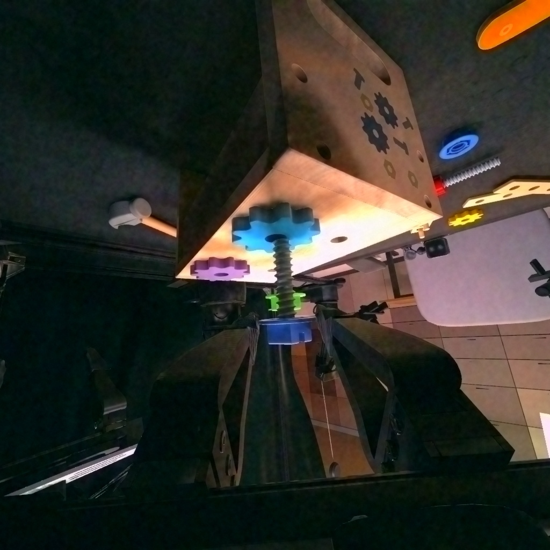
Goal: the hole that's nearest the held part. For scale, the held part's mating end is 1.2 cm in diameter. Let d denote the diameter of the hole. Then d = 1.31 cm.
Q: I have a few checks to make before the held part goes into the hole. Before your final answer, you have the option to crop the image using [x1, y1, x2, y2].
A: [220, 230, 320, 330]
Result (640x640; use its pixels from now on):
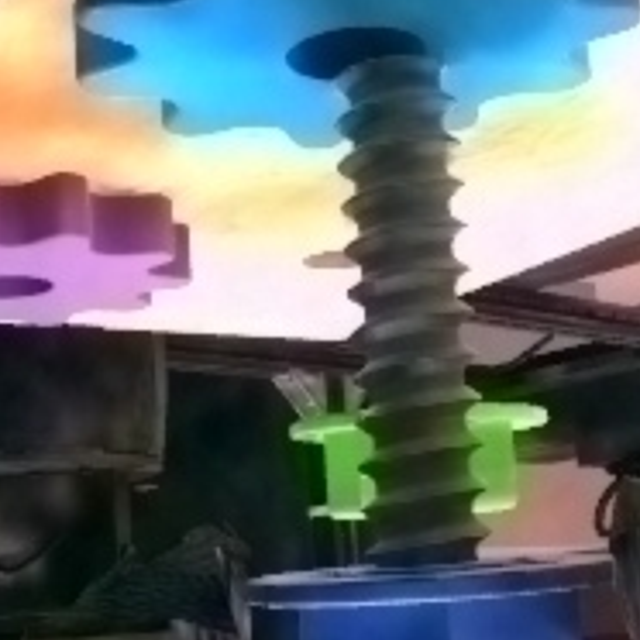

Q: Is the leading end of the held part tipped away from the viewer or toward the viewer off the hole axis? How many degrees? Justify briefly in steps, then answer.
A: If it were straight, the held part would be seen about 68° from end-on
It's seen about 73° from end-on
Its back end leans 73 - 68 = 5° away from the viewer, so its leading end points toward the viewer
Answer: toward, 5°

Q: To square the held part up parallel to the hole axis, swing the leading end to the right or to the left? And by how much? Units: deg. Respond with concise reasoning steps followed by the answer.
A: Leading end at [387, 68]
50 mm back along its center line: [426, 603]
If it were straight, that would be at [437, 604]
The difference has a component of 10.2 px to the left
At about 11.28 px/mm, that's 10.2 / 11.28 = 0.9 mm
Its back end leans asin(0.9 / 50) = 1° that way, so its leading end points to the right
Answer: left, 1°

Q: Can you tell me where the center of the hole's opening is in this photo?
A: [355, 55]

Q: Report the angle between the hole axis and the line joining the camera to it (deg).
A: 68°

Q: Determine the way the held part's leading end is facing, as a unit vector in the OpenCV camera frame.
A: [-0.07, -0.99, 0.15]

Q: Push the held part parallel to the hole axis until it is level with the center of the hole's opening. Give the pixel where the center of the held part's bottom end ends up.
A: [386, 52]

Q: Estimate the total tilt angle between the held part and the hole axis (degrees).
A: 5°
